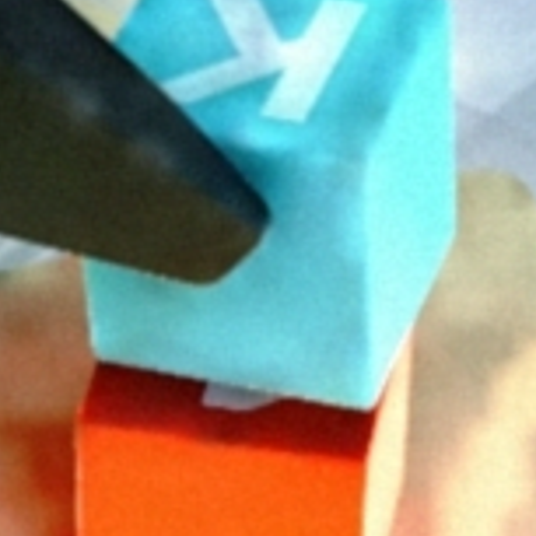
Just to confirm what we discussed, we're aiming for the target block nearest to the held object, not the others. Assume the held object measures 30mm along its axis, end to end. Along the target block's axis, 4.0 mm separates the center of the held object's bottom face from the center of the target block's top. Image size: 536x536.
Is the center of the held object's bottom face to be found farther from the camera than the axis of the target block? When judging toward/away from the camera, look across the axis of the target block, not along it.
yes
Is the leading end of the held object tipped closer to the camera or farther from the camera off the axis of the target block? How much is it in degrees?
closer, 0.9 degrees
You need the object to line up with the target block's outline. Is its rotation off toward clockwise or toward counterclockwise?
It's off toward clockwise.
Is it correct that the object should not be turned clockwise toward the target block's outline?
Yes
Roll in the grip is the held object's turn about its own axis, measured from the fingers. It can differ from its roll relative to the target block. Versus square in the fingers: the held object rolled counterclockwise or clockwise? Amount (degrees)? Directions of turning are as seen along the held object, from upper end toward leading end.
counterclockwise, 2.0 degrees
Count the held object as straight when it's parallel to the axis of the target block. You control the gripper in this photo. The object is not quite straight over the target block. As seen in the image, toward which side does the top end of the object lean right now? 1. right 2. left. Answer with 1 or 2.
2
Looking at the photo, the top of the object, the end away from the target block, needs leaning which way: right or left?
right
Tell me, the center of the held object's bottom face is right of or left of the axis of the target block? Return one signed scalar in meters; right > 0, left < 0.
0.003
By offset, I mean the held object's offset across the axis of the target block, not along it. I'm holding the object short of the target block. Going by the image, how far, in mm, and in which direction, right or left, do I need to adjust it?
3 mm, left
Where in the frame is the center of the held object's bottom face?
(278, 295)
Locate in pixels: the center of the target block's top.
(249, 344)
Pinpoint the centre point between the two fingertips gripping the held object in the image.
(307, 148)
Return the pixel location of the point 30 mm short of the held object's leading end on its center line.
(261, 53)
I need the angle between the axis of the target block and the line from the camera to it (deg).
48.1 degrees
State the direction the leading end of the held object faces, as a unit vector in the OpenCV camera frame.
[0.00, 0.73, 0.69]
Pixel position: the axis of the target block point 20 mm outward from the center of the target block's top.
(252, 190)
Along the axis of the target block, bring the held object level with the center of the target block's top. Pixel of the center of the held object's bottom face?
(277, 325)
